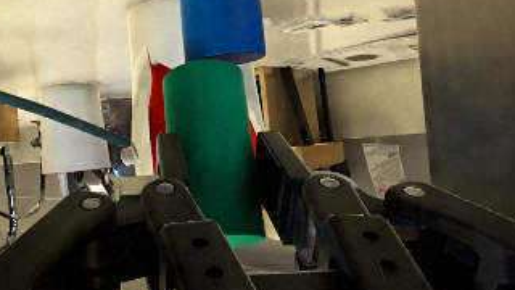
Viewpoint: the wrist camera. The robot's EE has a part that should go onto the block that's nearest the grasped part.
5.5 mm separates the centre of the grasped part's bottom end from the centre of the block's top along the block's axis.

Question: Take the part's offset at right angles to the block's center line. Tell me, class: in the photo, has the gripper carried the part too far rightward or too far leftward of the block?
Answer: It has carried it too far leftward.
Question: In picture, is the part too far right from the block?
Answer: No
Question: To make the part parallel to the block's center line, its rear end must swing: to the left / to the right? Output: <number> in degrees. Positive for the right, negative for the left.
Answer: -1.2
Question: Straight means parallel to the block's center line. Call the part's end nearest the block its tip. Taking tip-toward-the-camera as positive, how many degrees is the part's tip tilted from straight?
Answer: -19.8 degrees
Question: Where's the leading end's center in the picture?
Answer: x=202, y=78
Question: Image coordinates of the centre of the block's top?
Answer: x=225, y=61
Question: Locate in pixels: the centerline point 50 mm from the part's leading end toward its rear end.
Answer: x=216, y=211
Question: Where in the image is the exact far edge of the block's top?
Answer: x=224, y=67
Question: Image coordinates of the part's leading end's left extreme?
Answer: x=162, y=83
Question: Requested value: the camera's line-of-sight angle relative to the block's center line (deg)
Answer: 81.0°
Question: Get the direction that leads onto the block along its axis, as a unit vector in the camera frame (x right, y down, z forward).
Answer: [-0.09, -1.00, 0.02]
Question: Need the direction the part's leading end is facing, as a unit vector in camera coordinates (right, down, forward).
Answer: [-0.05, -0.93, 0.35]
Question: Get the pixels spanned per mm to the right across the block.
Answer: 2.8
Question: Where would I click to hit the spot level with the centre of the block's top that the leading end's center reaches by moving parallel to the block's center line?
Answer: x=201, y=63
